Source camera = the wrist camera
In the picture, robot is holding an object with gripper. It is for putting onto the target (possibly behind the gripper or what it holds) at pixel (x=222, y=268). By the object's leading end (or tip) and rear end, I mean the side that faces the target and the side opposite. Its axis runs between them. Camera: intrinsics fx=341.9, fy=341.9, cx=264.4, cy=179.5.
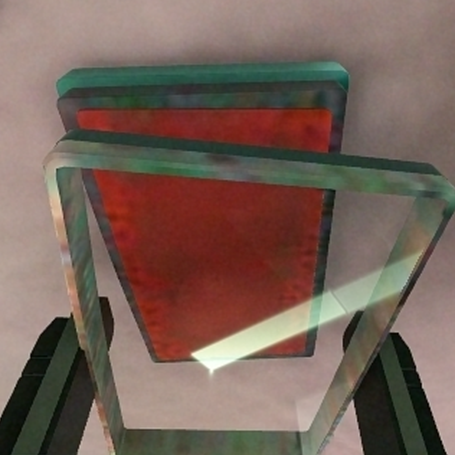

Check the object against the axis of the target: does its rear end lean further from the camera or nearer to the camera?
nearer
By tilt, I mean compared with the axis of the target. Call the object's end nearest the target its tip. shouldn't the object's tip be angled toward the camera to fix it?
yes
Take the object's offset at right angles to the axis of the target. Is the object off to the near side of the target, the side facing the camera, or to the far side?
far
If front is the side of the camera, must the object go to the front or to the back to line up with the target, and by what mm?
To the front, 6.0 mm.
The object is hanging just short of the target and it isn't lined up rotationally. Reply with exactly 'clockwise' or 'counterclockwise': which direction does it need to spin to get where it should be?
counterclockwise
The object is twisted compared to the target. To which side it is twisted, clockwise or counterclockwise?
Clockwise
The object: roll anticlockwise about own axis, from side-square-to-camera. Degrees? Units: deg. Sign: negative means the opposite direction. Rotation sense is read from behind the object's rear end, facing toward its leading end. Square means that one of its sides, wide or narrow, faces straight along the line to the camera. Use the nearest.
-4
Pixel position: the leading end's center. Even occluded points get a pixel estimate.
(232, 338)
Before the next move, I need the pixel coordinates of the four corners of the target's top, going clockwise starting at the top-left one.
(50, 95), (355, 91), (312, 359), (148, 367)
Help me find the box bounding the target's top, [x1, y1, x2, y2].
[50, 91, 355, 367]
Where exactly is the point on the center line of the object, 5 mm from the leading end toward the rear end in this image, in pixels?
(232, 354)
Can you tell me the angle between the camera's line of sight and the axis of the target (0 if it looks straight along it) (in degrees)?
49 deg
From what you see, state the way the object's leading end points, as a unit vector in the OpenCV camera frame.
[-0.06, -0.54, 0.84]
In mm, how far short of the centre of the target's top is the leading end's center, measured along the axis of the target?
21.3 mm
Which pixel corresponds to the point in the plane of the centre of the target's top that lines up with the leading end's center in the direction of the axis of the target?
(234, 280)
